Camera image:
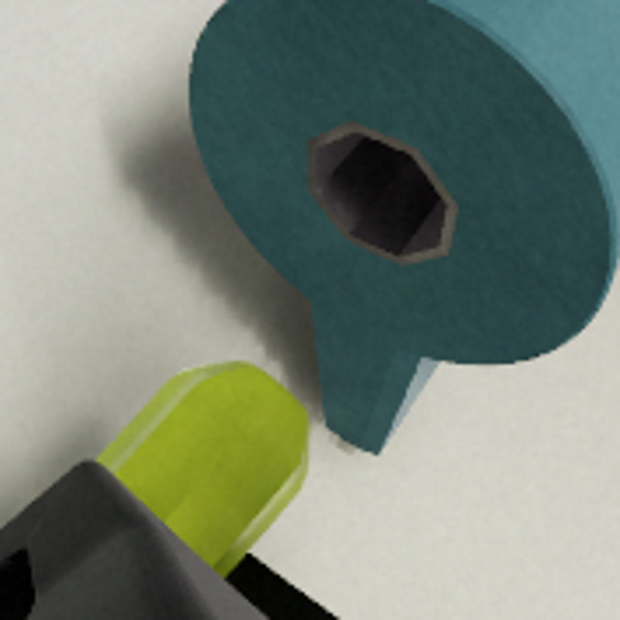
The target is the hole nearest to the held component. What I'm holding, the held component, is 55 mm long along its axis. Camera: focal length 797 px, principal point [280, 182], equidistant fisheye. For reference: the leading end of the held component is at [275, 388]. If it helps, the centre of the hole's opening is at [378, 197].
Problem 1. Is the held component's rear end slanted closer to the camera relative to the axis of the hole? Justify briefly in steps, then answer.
If it were straight, the held component would be seen about 66° from end-on
It's seen about 81° from end-on
Its rear end leans 81 - 66 = 15° farther from the camera, so its leading end points closer to the camera
Final answer: no

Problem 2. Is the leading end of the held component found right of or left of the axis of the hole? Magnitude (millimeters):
4.8 mm right
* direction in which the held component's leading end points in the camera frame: [0.64, -0.69, 0.35]
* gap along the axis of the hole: 30.3 mm
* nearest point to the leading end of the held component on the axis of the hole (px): [244, 358]
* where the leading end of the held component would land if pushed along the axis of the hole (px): [402, 224]
